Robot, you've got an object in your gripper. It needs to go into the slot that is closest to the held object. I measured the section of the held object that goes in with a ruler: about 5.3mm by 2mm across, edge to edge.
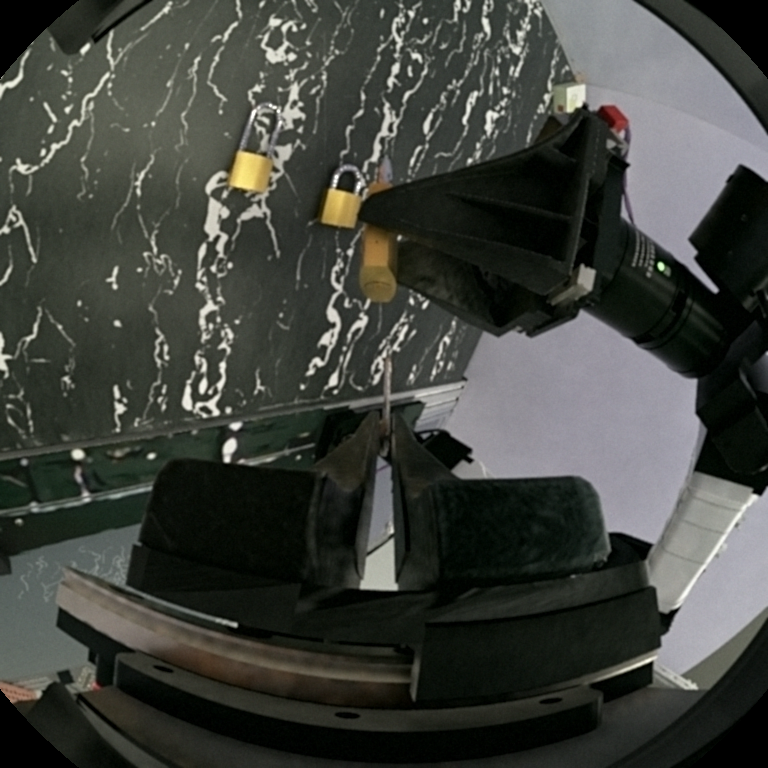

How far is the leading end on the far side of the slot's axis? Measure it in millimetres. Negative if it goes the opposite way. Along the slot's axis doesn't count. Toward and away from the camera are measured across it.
-2.2
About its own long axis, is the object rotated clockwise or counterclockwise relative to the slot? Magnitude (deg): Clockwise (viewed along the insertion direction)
Unclear from this view: somewhere between 3.0° counterclockwise and 41.0° counterclockwise. A closer look or another angle would help.
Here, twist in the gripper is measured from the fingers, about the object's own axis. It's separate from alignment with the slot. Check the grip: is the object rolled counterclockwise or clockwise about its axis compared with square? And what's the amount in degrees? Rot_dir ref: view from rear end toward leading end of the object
Unclear from this view: somewhere between 9.0° clockwise and 29.0° counterclockwise. A closer look or another angle would help.
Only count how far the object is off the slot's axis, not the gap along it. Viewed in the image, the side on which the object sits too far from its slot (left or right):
Right
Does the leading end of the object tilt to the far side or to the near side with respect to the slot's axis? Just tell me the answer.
Near side
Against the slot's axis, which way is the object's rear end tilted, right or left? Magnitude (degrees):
0.5° right
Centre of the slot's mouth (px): (378, 287)
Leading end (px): (388, 357)
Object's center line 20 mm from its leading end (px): (386, 405)
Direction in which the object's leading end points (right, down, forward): [0.04, -1.00, -0.08]
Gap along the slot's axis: 31.4 mm
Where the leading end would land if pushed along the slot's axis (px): (391, 286)
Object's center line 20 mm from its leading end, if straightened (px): (385, 405)
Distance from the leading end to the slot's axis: 6.3 mm
